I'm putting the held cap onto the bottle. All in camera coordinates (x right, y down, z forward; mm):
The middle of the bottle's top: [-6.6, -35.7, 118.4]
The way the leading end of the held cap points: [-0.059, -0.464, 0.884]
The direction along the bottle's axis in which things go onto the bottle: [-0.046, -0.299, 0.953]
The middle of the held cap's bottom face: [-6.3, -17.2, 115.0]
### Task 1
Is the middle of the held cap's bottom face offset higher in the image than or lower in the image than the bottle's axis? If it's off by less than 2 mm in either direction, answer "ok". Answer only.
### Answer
Lower
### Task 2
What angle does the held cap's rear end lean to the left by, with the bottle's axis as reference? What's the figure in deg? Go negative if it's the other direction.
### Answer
-1
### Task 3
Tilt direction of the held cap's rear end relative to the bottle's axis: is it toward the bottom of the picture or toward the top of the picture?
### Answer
Down
